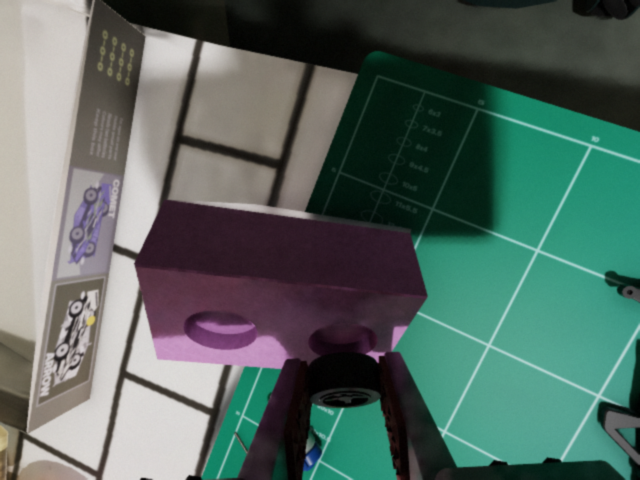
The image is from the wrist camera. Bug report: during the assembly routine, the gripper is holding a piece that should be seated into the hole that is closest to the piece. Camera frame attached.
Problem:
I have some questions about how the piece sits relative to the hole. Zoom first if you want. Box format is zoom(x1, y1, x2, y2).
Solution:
zoom(260, 260, 440, 440)
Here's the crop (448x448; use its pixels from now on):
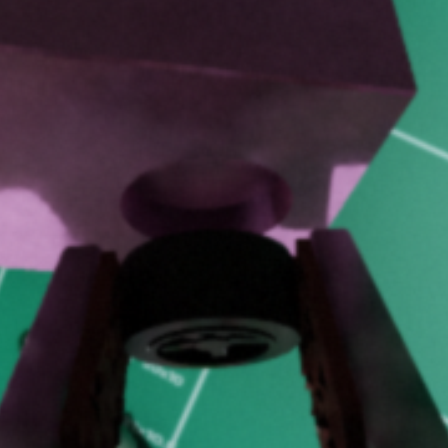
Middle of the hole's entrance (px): (206, 205)
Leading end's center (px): (206, 261)
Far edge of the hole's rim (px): (208, 246)
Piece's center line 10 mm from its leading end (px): (211, 337)
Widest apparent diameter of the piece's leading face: 176 px
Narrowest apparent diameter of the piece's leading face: 63 px
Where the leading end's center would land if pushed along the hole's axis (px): (201, 181)
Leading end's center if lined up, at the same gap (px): (211, 284)
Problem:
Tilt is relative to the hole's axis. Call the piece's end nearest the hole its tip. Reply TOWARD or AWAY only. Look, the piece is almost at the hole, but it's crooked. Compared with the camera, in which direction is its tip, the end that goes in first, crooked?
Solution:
TOWARD
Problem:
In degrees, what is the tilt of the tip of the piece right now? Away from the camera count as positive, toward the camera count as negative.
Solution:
-7°
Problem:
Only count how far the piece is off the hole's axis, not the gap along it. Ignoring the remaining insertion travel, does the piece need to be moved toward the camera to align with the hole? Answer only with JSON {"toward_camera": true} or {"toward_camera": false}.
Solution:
{"toward_camera": false}
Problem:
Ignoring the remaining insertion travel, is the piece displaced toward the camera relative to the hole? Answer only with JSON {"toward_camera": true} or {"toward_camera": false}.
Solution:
{"toward_camera": true}
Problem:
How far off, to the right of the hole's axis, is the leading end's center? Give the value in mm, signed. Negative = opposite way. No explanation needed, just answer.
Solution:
-0.5
